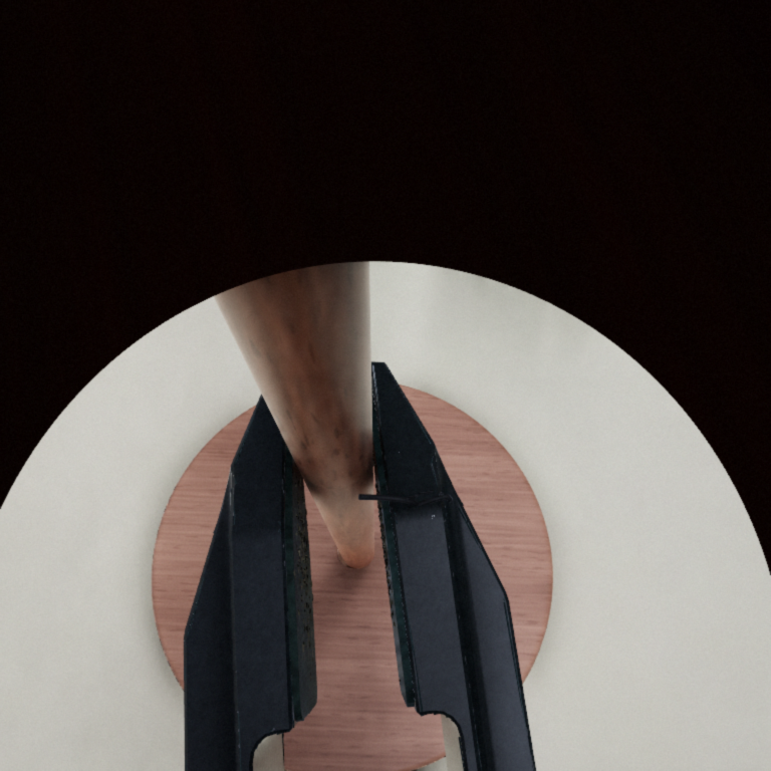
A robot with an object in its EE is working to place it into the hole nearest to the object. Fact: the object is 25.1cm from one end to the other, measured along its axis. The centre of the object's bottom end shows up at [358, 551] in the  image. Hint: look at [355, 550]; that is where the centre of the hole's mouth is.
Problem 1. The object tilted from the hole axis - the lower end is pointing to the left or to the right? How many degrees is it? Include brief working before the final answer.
Lower end at [358, 551]
50 mm back along its center line: [353, 534]
If it were straight, that would be at [359, 503]
The difference has a component of 4.9 px to the left
At about 3.42 px/mm, that's 4.9 / 3.42 = 1.4 mm
Its back end leans asin(1.4 / 50) = 2° that way, so its lower end points to the right
=> 2° right
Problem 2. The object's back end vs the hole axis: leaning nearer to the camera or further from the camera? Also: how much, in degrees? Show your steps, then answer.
Lower end at [358, 551]
50 mm back along its center line: [353, 534]
If it were straight, that would be at [359, 503]
The difference has a component of 29.4 px nearer to the camera
At about 3.31 px/mm, that's 29.4 / 3.31 = 8.9 mm
Its back end leans asin(8.9 / 50) = 10° that way, so its lower end points further from the camera
=> 10° nearer
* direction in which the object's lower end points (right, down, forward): [-0.01, 0.33, 0.94]
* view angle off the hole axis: 16°
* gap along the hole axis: 3.9 mm
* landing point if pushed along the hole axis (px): [357, 554]
